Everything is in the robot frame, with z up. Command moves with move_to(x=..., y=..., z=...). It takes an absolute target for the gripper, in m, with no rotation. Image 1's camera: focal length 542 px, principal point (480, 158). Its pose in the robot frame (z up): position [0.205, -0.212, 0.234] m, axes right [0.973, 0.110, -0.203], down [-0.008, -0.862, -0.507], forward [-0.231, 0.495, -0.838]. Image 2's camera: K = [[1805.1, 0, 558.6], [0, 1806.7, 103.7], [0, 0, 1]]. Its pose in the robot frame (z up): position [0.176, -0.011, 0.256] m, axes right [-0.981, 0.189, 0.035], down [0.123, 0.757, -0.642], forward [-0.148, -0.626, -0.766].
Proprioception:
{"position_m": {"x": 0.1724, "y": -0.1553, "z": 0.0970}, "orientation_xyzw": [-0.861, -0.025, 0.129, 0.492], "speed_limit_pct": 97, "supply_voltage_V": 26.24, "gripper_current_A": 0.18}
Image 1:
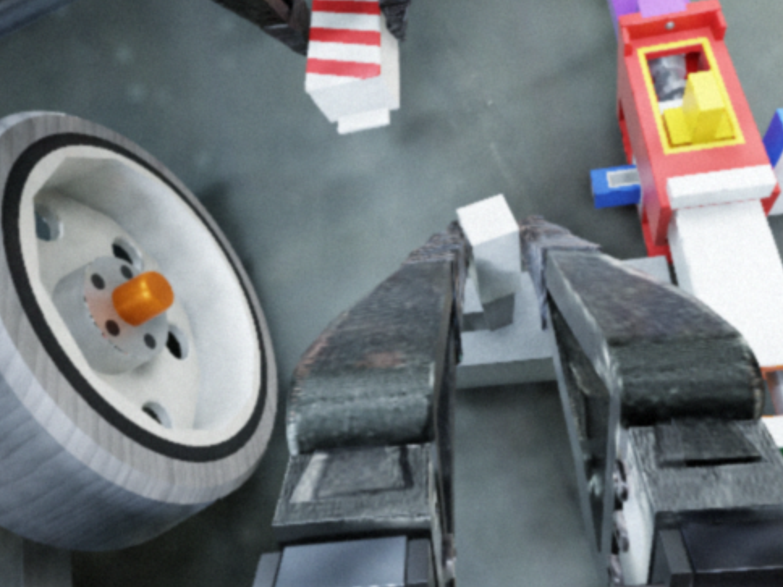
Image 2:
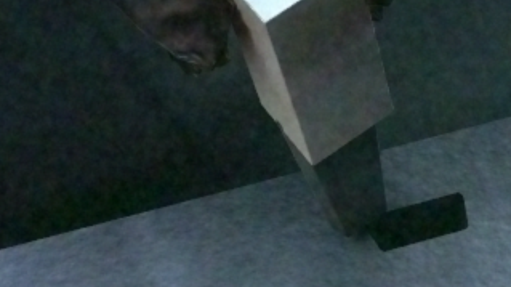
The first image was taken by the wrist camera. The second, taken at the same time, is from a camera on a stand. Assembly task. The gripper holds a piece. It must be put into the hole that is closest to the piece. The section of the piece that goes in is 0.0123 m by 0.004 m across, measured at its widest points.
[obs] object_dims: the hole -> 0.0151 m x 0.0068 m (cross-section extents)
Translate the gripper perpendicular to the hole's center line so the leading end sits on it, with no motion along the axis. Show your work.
Now at {"x": 0.1724, "y": -0.1553, "z": 0.0970}
Move by {"x": -0.0082, "y": 0.0006, "z": 0.0000}
x: 0.1724 - 0.0082 = 0.1642
y: -0.1553 + 0.0006 = -0.1547
z: 0.0970 + 0.0000 = 0.0970
So: move_to(x=0.1642, y=-0.1547, z=0.0970)
